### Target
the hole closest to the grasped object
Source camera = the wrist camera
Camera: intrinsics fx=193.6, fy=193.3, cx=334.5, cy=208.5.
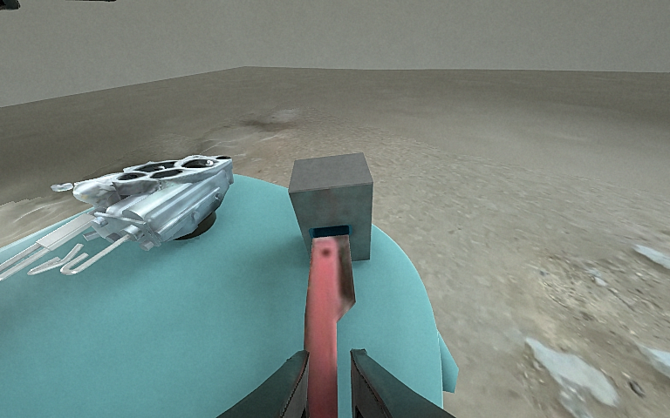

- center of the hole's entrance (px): (330, 231)
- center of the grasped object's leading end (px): (330, 237)
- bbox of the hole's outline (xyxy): [310, 224, 349, 238]
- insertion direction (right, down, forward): [-0.05, -0.67, 0.74]
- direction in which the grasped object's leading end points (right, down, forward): [-0.04, -0.75, 0.66]

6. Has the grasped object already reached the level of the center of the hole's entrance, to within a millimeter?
no
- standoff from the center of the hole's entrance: 5.3 mm
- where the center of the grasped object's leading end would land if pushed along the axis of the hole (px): (330, 229)

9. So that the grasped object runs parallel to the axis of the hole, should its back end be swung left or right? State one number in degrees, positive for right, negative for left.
0

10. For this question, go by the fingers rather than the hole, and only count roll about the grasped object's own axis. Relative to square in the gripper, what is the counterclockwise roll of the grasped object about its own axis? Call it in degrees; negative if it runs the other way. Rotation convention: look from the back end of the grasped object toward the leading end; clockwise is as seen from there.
3

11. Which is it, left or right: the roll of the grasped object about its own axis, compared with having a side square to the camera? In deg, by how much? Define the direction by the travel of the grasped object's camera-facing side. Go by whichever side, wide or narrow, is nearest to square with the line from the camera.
1 degree left

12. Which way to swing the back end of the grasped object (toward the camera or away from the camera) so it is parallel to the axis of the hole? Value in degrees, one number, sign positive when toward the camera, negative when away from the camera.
7

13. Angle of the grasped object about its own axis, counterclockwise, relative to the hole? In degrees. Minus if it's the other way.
-4

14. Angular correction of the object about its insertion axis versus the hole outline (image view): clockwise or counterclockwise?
counterclockwise
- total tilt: 7 degrees
